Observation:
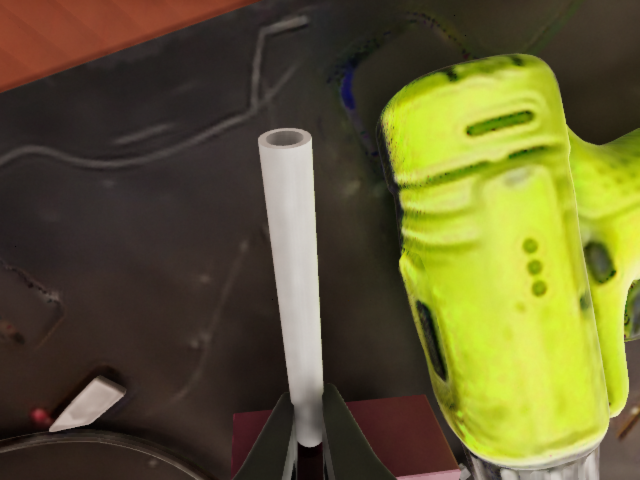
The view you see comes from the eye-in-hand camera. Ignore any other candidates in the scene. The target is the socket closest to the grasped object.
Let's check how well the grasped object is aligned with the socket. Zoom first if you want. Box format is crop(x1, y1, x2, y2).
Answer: crop(240, 310, 410, 480)
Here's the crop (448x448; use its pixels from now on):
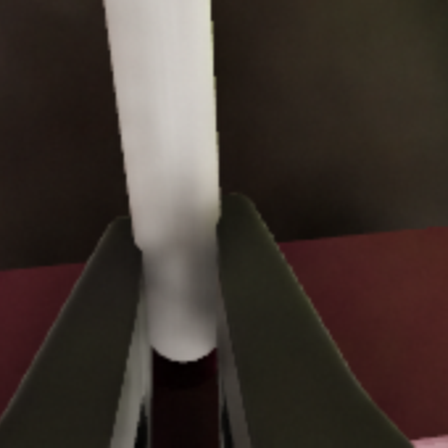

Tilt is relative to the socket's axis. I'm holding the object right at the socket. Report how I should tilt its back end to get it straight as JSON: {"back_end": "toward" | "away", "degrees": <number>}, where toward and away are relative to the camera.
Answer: {"back_end": "away", "degrees": 9}

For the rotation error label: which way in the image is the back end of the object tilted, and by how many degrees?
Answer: Left, 3°

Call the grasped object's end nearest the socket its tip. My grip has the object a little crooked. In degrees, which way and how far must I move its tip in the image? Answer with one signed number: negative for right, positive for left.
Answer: 3°

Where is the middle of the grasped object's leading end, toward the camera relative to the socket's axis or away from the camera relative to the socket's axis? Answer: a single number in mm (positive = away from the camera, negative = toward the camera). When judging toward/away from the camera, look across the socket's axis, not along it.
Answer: -1.7
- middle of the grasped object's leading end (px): (185, 322)
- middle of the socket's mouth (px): (178, 348)
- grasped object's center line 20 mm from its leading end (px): (174, 197)
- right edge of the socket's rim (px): (223, 349)
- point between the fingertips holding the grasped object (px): (182, 257)
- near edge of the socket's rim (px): (178, 390)
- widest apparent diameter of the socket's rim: 90 px
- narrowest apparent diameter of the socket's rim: 79 px
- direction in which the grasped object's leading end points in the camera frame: [0.03, 0.81, 0.59]
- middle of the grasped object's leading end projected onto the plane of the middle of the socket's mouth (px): (184, 364)
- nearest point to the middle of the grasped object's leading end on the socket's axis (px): (179, 307)
